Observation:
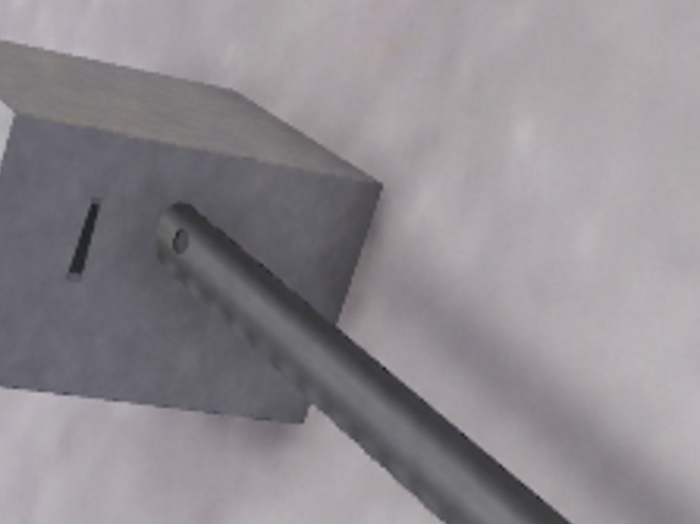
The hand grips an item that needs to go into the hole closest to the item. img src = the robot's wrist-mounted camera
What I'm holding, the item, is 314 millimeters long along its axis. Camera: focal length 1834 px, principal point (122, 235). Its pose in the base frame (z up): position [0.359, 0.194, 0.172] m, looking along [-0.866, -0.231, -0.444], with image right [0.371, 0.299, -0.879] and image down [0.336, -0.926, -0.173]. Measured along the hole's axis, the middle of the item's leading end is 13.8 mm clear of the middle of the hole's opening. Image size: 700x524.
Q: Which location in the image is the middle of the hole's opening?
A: (86, 239)
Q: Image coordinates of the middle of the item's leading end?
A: (161, 222)
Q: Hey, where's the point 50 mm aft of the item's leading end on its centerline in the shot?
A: (346, 384)
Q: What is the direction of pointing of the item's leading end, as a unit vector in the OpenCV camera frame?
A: [-0.46, -0.42, 0.79]
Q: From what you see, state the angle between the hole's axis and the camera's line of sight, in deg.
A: 29.3°
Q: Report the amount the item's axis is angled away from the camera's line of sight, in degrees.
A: 38.9°
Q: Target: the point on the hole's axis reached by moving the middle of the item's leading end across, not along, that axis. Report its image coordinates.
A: (119, 270)
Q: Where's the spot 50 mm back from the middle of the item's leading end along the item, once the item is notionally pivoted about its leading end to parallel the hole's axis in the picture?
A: (316, 353)
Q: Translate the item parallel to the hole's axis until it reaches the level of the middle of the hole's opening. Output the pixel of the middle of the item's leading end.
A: (126, 193)
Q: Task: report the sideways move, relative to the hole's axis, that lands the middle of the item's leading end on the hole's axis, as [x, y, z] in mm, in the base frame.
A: [0.0, -8.6, 4.2]
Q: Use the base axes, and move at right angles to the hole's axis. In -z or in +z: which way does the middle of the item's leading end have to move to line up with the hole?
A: +z
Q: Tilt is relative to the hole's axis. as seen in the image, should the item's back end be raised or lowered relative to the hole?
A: it should be raised.
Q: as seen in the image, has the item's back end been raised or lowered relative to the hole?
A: it's been lowered.
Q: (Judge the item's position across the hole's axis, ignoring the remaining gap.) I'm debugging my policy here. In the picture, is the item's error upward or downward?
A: Upward
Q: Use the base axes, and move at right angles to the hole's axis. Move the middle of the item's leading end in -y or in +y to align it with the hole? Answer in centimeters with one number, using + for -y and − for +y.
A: 0.86
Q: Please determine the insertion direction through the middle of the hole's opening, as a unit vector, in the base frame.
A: [-1.00, 0.00, 0.00]
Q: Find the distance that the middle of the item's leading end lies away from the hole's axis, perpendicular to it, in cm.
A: 0.96 cm
